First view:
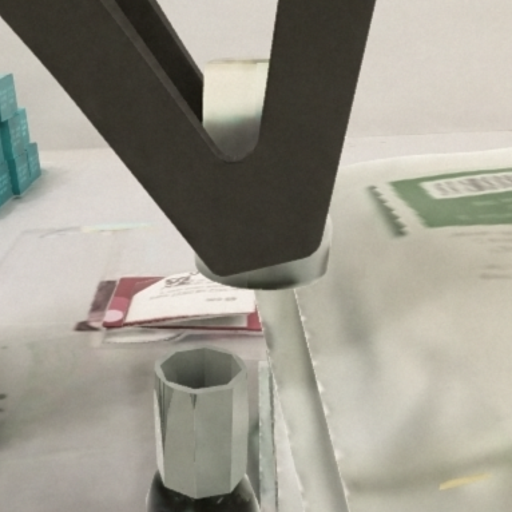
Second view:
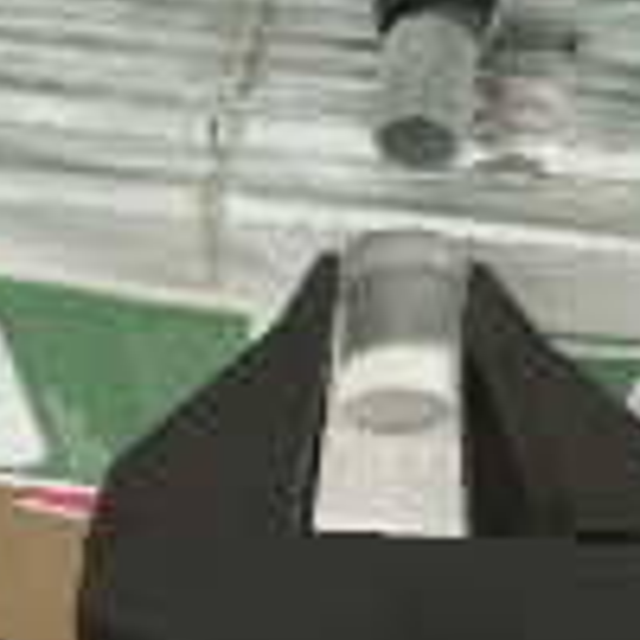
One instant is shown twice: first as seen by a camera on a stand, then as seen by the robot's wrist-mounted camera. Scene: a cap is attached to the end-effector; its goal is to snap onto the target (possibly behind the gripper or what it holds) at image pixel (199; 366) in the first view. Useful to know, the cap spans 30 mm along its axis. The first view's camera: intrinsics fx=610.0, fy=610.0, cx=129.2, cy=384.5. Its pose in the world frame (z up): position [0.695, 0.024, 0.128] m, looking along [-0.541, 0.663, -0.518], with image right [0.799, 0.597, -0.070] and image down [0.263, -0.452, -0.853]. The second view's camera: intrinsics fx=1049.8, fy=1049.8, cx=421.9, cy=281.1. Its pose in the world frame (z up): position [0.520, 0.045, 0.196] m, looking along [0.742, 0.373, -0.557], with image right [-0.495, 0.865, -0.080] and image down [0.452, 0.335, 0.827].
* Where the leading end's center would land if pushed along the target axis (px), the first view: (255, 369)
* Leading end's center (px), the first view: (259, 268)
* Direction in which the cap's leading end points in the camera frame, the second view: [0.04, -0.83, 0.55]
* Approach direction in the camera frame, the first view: [0.07, 0.85, 0.52]
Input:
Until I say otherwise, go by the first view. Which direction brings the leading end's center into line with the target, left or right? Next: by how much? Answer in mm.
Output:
Left, 10 mm
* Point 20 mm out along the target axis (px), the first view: (198, 259)
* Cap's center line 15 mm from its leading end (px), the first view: (263, 169)
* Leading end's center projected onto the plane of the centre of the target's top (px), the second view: (414, 176)
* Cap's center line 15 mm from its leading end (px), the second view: (400, 334)
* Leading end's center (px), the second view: (405, 259)
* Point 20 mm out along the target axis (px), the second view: (408, 233)
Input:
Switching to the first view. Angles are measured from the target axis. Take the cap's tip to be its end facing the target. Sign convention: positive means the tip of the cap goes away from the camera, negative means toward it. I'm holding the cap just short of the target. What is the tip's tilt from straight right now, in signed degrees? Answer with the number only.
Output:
-2.0
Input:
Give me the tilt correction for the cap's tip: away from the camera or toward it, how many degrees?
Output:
Away from the camera, 2.0°
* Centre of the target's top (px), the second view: (418, 141)
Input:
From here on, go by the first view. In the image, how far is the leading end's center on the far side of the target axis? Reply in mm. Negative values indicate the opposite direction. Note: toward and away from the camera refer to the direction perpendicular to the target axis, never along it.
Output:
-1
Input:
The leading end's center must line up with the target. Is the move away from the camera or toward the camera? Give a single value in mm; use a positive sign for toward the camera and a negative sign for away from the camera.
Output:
-1
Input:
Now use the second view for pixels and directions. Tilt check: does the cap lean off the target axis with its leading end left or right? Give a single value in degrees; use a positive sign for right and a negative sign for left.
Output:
-2.0
